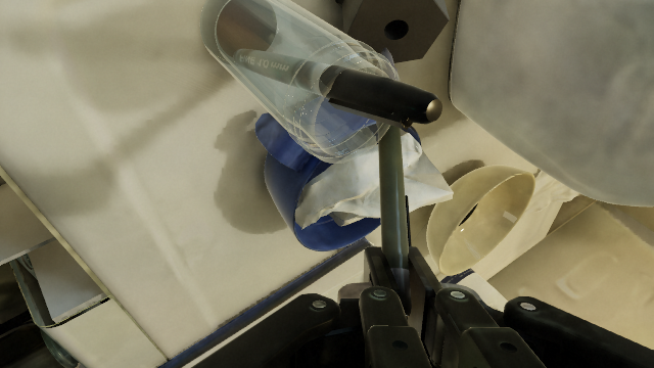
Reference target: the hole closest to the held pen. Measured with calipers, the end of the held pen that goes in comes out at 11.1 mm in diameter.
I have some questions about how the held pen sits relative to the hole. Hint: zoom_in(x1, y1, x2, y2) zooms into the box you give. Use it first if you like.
zoom_in(340, 0, 450, 110)
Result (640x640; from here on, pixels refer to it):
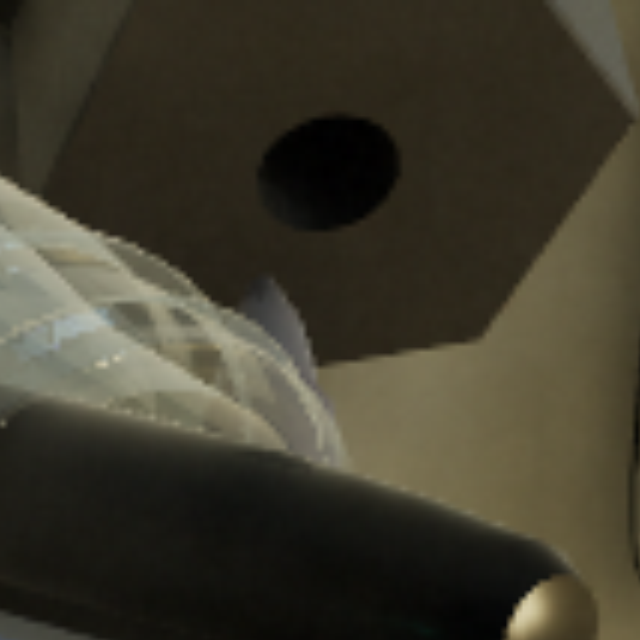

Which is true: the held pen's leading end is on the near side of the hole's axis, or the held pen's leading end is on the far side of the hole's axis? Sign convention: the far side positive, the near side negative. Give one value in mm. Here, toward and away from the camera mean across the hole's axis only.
-2.3

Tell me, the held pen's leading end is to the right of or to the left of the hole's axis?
left
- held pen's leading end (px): (261, 286)
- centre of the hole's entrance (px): (327, 174)
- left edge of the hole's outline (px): (256, 190)
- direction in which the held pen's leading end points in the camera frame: [0.03, -0.88, 0.48]
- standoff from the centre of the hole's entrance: 14.6 mm
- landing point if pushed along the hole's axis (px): (245, 172)
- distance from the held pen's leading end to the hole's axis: 7.5 mm
